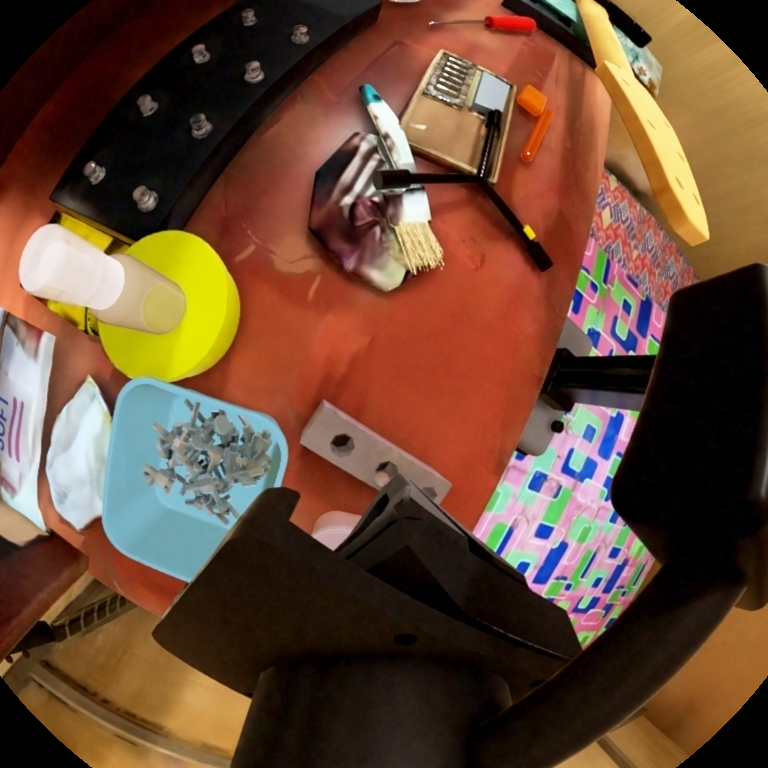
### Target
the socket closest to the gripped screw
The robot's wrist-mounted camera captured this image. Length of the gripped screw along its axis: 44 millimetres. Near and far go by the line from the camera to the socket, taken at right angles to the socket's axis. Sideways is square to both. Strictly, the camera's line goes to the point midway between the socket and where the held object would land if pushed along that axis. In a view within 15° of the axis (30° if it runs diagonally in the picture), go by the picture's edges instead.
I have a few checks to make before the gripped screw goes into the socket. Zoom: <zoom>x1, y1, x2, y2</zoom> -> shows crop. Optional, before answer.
<zoom>320, 420, 420, 520</zoom>
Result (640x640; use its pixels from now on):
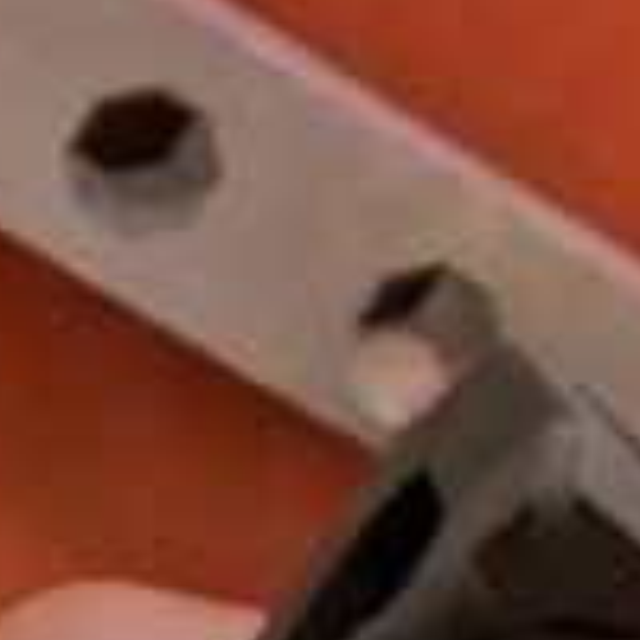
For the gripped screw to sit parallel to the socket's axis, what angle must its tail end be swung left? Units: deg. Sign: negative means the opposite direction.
+5
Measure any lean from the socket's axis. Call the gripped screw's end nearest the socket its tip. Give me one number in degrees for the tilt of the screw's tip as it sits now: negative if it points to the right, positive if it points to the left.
+5°
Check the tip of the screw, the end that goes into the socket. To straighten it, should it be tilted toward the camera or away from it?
Toward the camera
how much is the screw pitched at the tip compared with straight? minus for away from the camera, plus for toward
-6°
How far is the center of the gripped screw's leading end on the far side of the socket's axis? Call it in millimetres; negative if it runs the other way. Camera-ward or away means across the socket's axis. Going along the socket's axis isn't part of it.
-4.5
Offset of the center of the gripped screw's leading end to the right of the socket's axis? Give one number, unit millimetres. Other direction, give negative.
-4.5
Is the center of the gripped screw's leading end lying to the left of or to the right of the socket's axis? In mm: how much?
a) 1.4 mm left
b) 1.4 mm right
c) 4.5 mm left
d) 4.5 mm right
c
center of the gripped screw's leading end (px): [392, 374]
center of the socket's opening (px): [427, 335]
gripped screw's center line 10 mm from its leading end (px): [419, 398]
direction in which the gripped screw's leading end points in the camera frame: [-0.22, 0.08, 0.97]
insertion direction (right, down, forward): [-0.20, -0.05, 0.98]
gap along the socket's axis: 14.6 mm
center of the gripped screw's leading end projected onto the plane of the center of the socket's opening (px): [361, 323]
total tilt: 8 degrees
